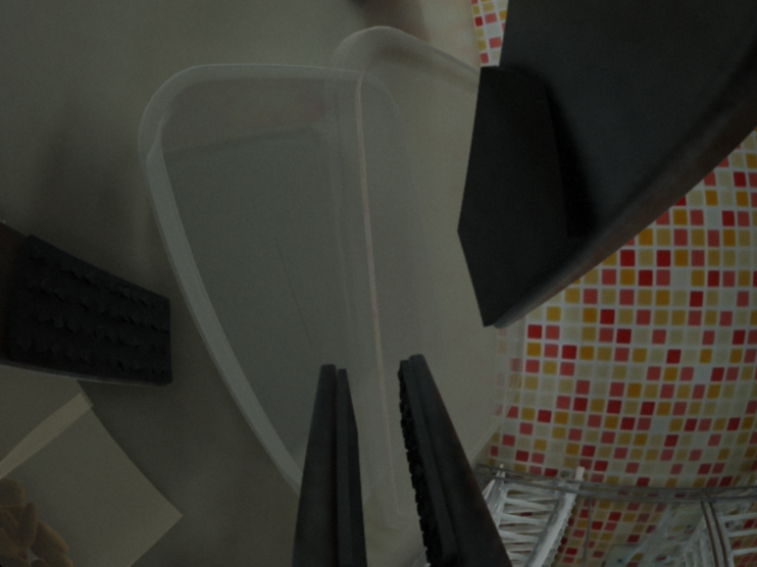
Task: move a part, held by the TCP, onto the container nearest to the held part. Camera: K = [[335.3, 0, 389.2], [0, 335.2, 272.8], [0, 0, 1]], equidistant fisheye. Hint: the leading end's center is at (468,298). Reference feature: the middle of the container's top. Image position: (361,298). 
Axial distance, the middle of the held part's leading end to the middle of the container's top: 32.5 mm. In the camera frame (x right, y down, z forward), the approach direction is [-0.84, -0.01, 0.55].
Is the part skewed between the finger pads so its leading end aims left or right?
Left
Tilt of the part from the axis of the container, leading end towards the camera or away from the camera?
Away
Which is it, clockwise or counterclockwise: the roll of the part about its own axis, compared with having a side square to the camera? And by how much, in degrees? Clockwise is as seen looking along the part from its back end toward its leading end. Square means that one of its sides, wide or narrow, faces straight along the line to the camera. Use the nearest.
Counterclockwise, 22.0°
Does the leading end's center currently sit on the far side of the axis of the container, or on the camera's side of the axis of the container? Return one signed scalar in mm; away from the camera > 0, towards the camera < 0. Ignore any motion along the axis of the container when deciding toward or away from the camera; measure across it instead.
22.3
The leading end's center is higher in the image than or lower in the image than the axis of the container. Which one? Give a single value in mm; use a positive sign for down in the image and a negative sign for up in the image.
-2.4
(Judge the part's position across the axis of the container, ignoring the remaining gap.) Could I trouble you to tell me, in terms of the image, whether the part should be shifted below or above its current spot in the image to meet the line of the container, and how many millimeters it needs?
Below, 2.4 mm
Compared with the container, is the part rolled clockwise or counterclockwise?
Clockwise
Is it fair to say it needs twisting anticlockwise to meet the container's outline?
Yes
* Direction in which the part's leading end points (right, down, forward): [-0.75, -0.12, 0.65]
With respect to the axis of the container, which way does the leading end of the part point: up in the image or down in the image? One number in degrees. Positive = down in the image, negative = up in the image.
-6.8
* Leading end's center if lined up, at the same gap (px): (444,304)
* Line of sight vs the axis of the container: 52.3°
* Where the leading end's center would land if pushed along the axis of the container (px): (394,294)
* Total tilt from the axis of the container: 9.9°
